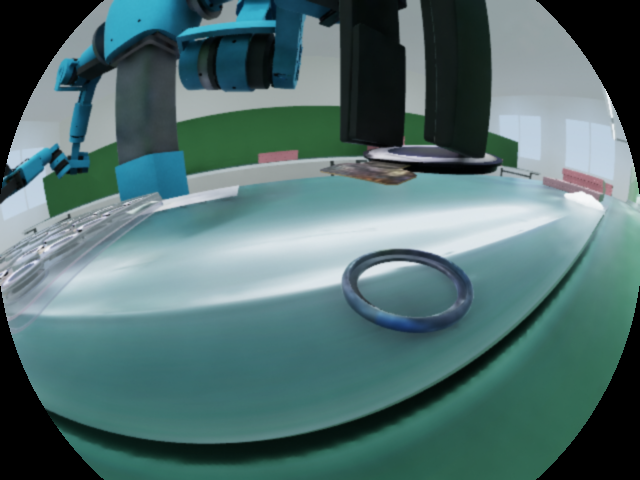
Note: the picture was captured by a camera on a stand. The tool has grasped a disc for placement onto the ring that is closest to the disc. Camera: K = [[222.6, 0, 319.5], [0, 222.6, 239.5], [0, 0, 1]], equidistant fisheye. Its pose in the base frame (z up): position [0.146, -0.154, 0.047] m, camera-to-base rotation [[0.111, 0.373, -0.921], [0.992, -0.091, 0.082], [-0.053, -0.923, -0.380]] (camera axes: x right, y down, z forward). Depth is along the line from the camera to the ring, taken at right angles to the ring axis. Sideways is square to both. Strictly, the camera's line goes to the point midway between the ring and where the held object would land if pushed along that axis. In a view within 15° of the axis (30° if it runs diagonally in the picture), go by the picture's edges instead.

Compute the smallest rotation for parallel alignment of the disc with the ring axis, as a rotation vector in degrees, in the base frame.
[-6, -5, 0]
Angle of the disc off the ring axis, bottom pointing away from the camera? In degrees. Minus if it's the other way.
7
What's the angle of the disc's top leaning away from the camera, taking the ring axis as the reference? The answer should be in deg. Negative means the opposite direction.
-7
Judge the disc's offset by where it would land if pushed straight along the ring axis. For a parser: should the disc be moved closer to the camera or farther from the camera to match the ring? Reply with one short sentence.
It should be moved farther from the camera.
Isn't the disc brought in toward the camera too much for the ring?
Yes
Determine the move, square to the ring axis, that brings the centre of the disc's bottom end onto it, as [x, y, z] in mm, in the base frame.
[-3.8, 1.8, 0.0]
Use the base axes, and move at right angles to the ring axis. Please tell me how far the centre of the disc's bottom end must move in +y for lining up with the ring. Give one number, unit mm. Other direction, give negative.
1.8
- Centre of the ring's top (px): (409,275)
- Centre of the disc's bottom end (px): (421,162)
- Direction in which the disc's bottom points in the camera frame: [0.14, 0.87, 0.47]
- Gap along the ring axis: 39.4 mm
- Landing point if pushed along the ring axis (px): (409,281)
